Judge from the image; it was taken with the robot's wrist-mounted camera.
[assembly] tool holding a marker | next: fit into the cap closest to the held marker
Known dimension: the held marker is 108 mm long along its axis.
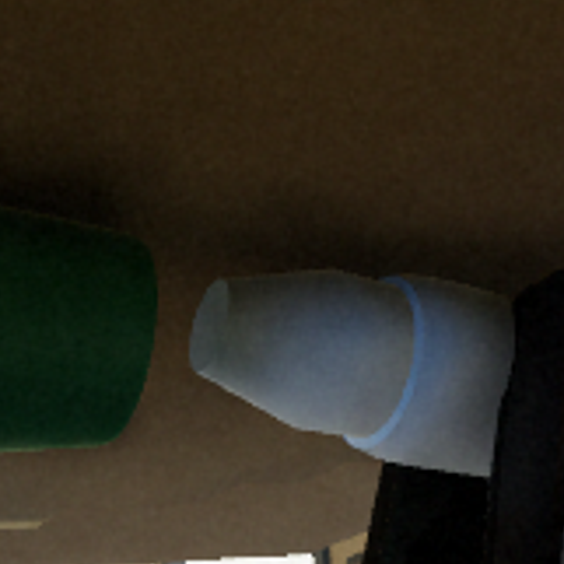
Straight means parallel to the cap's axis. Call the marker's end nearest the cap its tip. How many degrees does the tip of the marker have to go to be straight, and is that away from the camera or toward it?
3°, toward the camera

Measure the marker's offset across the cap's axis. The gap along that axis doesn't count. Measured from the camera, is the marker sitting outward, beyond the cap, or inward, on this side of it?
Outward

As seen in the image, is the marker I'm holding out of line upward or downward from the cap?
upward

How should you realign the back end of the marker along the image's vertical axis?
Tilt it up

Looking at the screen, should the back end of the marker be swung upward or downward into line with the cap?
upward

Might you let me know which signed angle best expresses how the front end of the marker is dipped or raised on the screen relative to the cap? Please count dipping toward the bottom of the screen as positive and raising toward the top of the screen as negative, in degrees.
-6°
